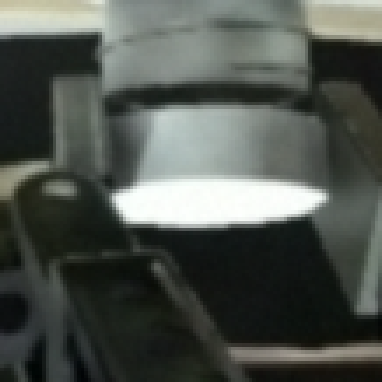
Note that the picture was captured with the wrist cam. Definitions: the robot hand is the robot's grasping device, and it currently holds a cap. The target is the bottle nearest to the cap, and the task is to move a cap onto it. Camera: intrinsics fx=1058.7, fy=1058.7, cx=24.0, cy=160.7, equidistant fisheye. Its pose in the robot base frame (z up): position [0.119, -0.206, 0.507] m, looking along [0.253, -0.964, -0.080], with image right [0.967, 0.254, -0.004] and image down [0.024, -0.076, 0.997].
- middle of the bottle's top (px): [205, 97]
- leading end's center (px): [206, 137]
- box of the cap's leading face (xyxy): [82, 103, 329, 163]
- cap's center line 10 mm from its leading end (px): [207, 198]
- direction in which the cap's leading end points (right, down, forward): [0.01, -0.98, 0.22]
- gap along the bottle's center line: 7.1 mm
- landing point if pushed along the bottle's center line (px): [205, 93]

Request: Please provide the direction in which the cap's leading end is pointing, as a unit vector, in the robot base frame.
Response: [0.04, -0.13, -0.99]

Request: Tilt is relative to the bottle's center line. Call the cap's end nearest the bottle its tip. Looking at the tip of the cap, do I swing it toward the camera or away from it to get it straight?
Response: Toward

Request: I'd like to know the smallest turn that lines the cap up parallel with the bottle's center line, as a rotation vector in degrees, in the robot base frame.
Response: [8, 2, 0]

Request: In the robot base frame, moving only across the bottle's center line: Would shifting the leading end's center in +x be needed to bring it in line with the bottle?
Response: yes

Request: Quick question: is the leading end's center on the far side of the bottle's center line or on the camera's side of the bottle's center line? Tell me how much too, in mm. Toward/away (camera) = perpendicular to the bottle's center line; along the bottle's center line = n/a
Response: Hard to tell from this view: somewhere between 9.0 mm to the camera's side and 9.0 mm to the far side. A closer look or another angle would help.

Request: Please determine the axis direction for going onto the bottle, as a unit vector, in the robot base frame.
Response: [0.00, 0.00, -1.00]
